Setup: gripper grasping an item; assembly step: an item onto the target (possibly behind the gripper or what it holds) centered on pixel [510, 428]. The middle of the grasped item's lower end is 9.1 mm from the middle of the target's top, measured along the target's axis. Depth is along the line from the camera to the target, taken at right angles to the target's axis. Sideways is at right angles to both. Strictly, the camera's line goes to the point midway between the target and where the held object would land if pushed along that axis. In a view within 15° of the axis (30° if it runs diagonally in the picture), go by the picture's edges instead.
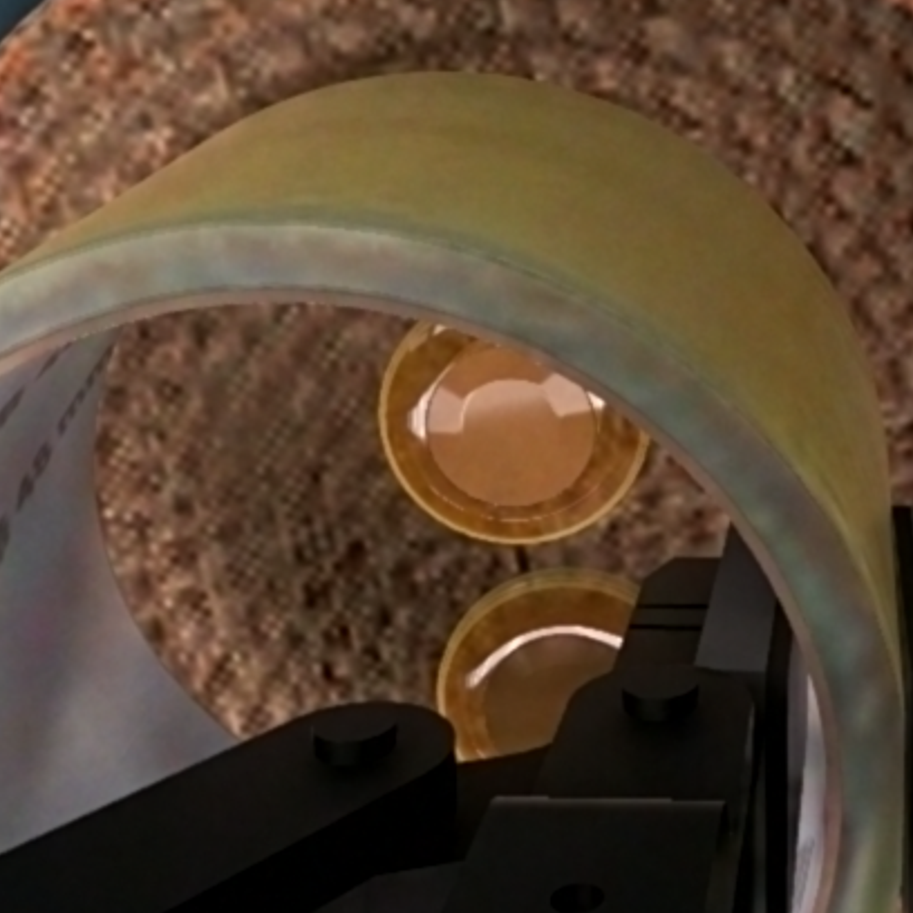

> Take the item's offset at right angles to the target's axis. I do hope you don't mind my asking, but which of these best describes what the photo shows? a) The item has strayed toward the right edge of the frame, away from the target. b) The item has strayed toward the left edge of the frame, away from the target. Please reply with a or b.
b
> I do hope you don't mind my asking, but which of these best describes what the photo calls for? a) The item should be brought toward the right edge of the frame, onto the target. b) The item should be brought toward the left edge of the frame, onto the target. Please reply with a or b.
a
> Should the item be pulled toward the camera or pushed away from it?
pulled
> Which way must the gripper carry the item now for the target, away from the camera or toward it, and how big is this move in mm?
Toward the camera, 4.0 mm.
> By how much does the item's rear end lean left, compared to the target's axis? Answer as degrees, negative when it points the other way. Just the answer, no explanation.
1
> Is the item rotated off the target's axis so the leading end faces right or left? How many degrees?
Right, 1°
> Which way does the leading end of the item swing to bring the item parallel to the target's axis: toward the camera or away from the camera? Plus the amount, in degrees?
Away, 1°
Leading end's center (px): (463, 488)
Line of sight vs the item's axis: 28°
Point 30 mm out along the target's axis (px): (454, 555)
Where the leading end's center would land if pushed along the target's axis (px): (479, 453)
